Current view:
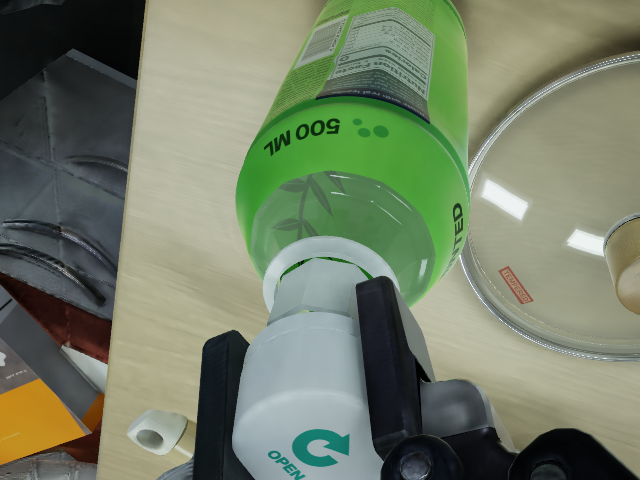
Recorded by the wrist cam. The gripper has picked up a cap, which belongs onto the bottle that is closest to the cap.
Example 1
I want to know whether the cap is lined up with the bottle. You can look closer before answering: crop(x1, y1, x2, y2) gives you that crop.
crop(180, 180, 480, 480)
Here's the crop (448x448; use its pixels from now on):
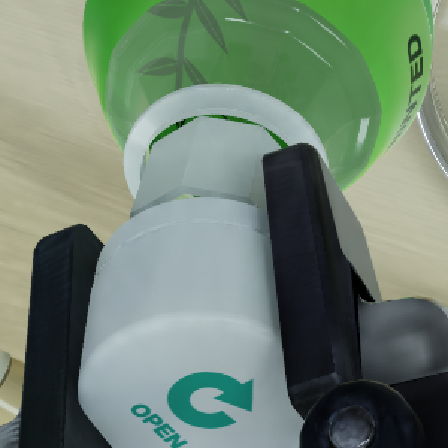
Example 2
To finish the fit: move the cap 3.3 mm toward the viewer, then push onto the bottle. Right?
No. That move goes the wrong way. Swing the cap's tail end 7 degrees to the left, pivoting on its leading end. Shift the cap 3.3 mm away from the viewer. Then guide it straight on.
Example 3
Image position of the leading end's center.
(206, 281)
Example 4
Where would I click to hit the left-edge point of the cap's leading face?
(96, 265)
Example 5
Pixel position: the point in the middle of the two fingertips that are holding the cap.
(200, 226)
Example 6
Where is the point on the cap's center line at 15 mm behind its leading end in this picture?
(202, 367)
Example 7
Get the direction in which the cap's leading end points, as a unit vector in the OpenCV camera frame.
[0.03, -0.55, 0.83]
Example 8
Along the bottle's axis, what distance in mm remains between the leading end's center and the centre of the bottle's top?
9.0 mm
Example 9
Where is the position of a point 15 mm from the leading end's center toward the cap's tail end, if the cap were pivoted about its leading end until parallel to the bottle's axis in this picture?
(186, 366)
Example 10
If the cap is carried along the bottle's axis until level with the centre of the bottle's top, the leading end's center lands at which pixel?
(216, 237)
